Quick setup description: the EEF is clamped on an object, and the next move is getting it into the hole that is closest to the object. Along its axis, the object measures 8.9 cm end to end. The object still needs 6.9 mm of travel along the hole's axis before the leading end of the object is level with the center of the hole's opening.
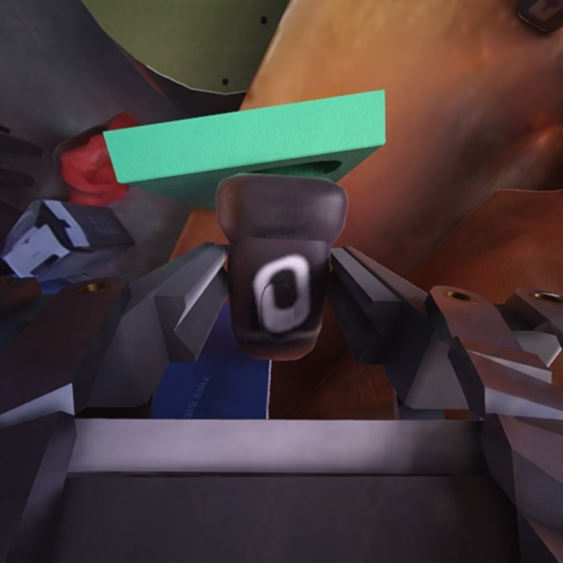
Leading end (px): (283, 177)
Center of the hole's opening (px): (284, 174)
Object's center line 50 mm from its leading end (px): (277, 288)
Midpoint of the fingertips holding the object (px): (278, 265)
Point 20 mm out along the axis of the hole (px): (289, 214)
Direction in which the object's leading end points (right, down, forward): [0.06, -0.93, -0.37]
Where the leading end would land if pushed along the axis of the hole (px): (281, 158)
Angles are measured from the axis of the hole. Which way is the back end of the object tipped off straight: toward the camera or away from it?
The back end is tipped away from the camera.
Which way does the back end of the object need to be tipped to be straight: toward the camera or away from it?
The back end needs to be tipped toward the camera.
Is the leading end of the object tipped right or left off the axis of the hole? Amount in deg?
Right, 11°
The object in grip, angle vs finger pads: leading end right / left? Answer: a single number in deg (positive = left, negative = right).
-1
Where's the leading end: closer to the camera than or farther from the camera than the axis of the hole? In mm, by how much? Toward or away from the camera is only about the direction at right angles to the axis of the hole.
Closer, 25.4 mm
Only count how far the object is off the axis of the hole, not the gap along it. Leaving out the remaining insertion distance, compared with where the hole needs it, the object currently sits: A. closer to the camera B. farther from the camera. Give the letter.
A
